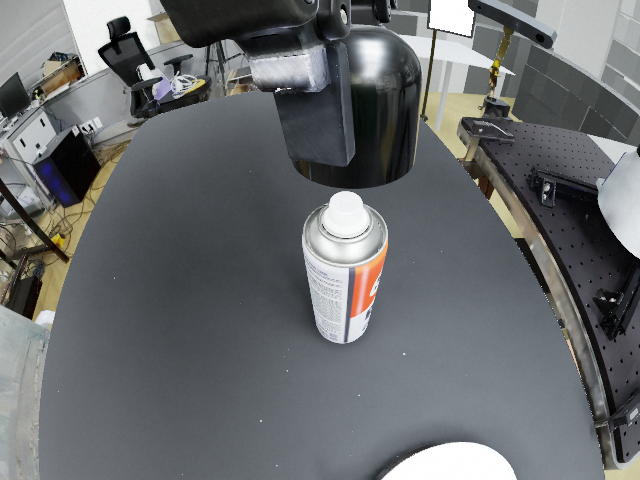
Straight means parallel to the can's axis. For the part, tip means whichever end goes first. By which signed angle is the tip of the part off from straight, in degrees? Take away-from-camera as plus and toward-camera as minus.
-3°

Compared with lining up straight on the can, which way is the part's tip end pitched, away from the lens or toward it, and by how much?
Toward the lens, 3°

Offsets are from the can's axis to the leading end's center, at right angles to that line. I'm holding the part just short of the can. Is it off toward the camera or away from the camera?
It's off toward the camera.

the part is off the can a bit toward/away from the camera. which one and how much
toward, 5 mm

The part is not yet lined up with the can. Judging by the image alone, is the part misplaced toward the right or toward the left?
Toward the right

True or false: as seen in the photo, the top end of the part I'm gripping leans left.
True

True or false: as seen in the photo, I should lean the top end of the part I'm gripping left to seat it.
False

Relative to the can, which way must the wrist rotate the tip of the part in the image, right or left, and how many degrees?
Left, 2 degrees
